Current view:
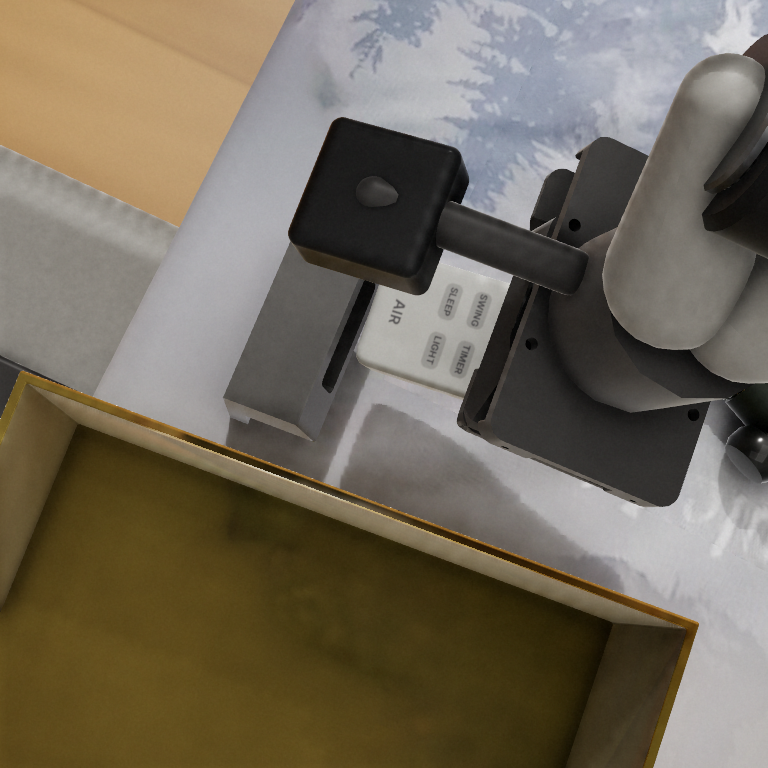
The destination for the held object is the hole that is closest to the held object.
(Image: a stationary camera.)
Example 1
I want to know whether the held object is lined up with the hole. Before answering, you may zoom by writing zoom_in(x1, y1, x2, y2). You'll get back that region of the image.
zoom_in(280, 140, 600, 460)
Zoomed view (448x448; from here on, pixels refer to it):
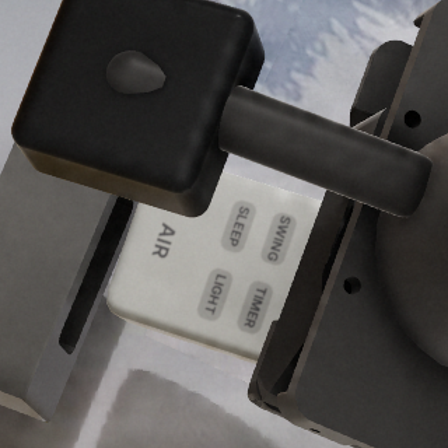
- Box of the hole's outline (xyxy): [56, 183, 135, 357]

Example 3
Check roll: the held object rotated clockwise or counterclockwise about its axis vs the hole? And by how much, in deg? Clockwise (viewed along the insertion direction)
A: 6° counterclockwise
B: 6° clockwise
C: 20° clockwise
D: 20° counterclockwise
A

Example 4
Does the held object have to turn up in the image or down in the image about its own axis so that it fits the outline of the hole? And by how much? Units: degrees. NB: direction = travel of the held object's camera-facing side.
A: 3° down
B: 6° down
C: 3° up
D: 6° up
D
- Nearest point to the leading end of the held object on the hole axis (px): [117, 278]
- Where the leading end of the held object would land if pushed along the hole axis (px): [112, 227]

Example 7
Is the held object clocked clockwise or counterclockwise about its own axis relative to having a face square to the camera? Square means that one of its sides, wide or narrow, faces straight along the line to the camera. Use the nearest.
Clockwise
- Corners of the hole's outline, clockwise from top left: [123, 183], [135, 203], [71, 357], [56, 341]
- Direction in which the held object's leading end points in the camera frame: [-0.92, -0.30, 0.25]
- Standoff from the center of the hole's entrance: 6.4 mm
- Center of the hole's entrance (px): [97, 271]
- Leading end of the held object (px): [133, 234]

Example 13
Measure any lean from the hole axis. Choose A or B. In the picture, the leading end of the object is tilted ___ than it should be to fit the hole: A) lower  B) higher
A

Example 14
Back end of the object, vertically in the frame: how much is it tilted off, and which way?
2°, up

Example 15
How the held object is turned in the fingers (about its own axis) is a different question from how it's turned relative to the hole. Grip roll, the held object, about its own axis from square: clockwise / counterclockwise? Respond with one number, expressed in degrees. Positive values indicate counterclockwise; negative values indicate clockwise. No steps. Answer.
7
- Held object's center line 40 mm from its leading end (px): [267, 276]

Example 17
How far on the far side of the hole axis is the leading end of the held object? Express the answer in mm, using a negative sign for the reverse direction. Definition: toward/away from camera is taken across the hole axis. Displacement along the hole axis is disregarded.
0.0
